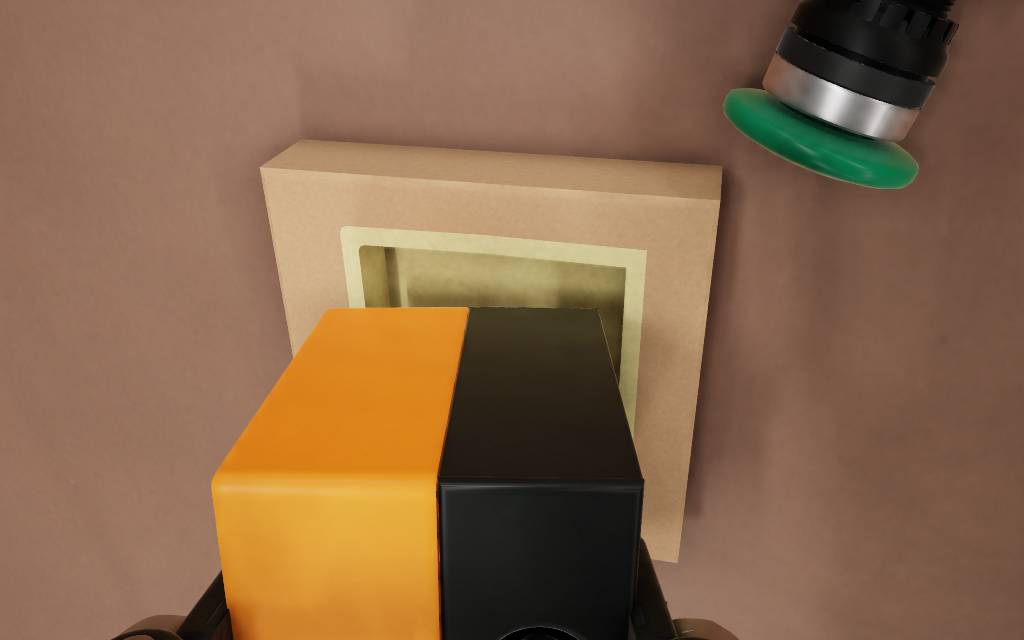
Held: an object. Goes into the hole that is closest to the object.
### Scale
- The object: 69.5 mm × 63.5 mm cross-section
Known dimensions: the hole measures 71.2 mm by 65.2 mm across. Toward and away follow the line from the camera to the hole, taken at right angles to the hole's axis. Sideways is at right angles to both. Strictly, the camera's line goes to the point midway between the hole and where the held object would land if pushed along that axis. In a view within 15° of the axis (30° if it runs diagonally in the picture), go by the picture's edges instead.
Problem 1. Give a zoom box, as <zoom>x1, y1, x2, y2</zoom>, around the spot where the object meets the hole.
<zoom>220, 50, 810, 640</zoom>
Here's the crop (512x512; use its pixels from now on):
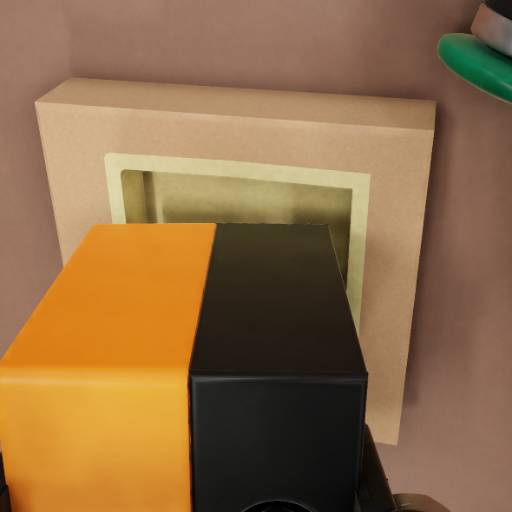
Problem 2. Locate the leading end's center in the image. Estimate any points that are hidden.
(212, 335)
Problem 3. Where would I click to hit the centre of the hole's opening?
(235, 286)
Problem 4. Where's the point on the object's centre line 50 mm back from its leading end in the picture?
(196, 443)
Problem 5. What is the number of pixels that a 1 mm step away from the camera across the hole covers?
2.7
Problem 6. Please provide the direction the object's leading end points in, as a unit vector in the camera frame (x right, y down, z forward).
[0.01, -0.34, 0.94]
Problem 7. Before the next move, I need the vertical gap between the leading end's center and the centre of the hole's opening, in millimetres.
14 mm
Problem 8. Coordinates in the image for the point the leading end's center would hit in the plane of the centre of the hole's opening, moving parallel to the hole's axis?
(225, 307)
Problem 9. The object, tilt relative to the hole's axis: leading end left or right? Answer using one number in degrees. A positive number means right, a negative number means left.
-8
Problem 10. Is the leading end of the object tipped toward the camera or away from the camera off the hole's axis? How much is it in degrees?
away, 14 degrees
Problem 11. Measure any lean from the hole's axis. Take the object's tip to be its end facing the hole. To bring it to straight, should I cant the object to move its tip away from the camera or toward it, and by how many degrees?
Tip toward the camera, 14°
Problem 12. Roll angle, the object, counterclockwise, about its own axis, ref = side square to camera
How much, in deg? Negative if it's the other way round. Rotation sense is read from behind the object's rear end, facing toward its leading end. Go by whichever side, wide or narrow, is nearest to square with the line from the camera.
8
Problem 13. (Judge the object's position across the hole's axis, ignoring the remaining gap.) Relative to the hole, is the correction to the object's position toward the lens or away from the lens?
Toward the lens
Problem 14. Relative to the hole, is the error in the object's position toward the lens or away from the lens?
Away from the lens
